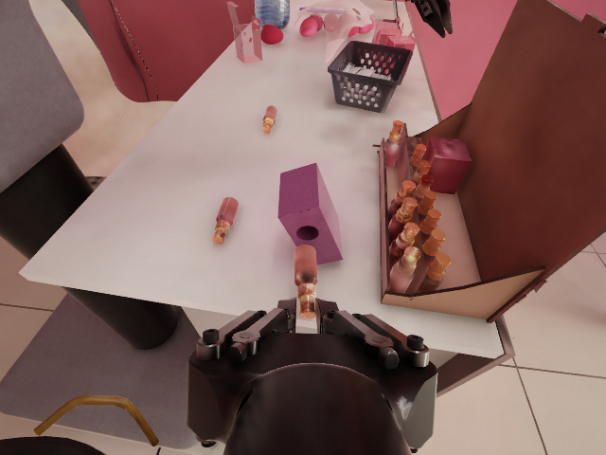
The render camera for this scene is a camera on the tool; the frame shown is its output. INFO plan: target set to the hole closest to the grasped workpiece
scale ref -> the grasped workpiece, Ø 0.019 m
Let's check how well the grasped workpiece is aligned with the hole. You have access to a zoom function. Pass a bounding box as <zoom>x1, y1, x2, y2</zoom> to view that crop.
<zoom>250, 190, 400, 340</zoom>
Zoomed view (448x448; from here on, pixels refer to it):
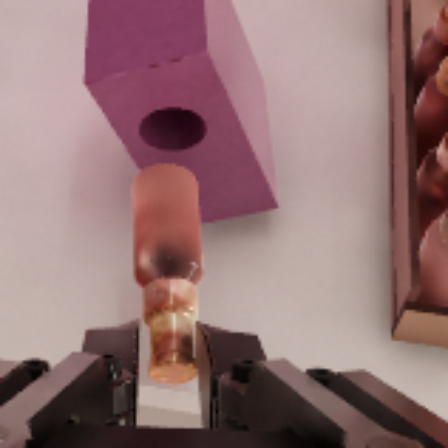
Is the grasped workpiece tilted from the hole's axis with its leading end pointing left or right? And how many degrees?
left, 1 degree
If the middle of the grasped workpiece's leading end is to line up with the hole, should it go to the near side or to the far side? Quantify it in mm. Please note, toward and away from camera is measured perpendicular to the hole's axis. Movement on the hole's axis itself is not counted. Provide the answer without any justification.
near side, 6.7 mm
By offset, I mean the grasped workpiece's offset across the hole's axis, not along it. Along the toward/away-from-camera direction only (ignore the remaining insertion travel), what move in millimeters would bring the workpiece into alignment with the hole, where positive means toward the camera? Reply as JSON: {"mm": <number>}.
{"mm": 6.7}
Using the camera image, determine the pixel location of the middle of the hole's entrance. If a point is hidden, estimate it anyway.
(172, 129)
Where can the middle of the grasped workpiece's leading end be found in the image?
(164, 180)
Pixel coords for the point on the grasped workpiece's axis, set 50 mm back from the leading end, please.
(171, 341)
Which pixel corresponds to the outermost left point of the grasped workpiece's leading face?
(132, 181)
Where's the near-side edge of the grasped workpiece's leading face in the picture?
(163, 161)
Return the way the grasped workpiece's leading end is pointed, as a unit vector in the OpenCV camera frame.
[-0.03, -0.77, 0.64]
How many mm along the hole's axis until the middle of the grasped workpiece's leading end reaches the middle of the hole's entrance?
13.3 mm
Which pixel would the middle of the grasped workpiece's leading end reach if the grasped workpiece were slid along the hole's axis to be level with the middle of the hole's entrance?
(163, 144)
